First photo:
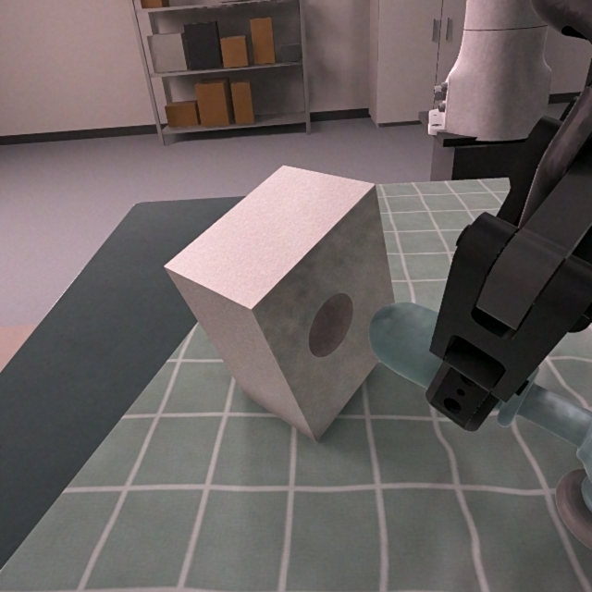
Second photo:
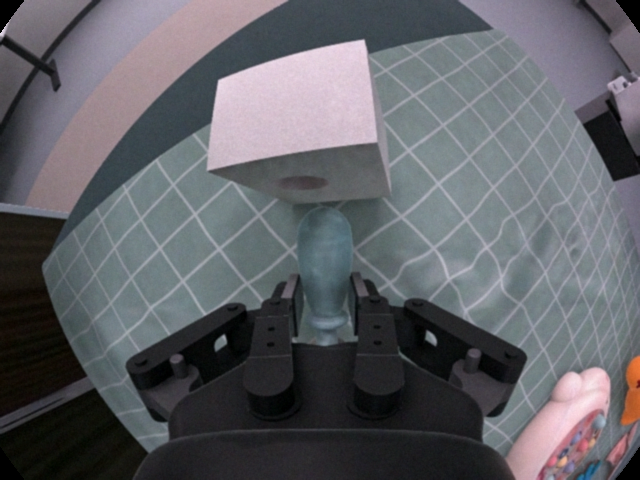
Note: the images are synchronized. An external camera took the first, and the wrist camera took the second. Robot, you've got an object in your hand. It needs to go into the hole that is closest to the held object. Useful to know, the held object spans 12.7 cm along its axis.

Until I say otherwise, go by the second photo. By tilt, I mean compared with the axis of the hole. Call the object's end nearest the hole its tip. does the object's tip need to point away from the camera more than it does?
yes
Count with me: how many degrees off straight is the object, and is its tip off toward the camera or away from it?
7 degrees, toward the camera.
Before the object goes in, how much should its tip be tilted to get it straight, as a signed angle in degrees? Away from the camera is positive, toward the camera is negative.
+7°
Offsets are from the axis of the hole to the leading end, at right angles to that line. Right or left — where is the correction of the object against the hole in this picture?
Left
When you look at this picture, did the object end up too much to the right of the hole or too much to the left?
right
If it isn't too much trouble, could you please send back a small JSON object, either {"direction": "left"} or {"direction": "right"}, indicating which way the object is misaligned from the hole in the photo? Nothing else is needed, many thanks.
{"direction": "right"}
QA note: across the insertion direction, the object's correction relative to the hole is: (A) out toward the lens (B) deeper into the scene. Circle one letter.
B
